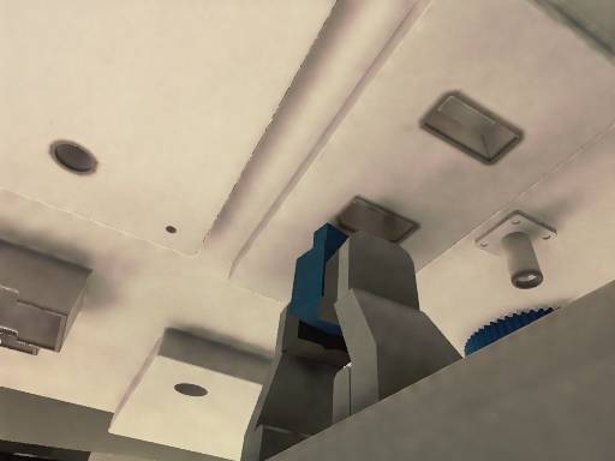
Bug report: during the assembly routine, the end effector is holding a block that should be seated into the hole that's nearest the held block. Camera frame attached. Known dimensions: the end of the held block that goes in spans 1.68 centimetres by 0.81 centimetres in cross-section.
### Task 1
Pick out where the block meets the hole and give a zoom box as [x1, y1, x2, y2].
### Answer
[220, 110, 490, 380]
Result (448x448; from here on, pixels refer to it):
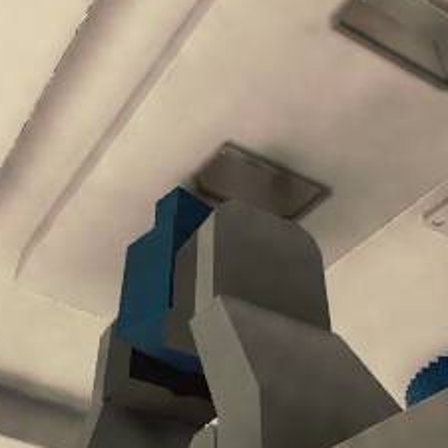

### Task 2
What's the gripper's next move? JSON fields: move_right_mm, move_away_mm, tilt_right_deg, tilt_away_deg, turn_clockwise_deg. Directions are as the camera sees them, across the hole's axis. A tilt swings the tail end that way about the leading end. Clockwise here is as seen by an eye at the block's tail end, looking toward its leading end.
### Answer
{"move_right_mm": 10.0, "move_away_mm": -3.8, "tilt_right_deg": 0, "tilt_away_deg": 0, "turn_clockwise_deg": -11}
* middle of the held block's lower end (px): (199, 219)
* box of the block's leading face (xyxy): [156, 185, 245, 245]
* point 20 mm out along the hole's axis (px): (261, 284)
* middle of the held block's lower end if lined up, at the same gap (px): (258, 205)
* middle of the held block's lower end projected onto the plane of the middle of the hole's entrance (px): (199, 204)
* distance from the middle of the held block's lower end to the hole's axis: 10.7 mm
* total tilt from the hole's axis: 0.4°
